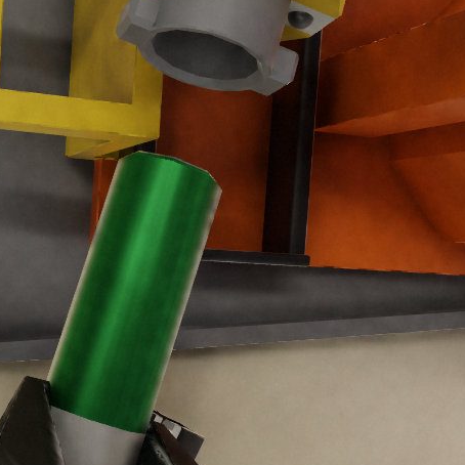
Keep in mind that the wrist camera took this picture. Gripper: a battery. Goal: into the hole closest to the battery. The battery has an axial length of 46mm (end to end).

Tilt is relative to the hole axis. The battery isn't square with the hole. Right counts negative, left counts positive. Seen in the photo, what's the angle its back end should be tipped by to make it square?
-2°

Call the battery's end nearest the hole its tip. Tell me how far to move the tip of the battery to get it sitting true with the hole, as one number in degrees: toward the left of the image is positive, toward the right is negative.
2°

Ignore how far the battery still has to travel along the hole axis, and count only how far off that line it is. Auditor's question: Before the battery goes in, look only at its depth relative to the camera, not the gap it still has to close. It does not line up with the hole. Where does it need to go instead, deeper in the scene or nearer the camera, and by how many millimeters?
Deeper in the scene, 2 mm
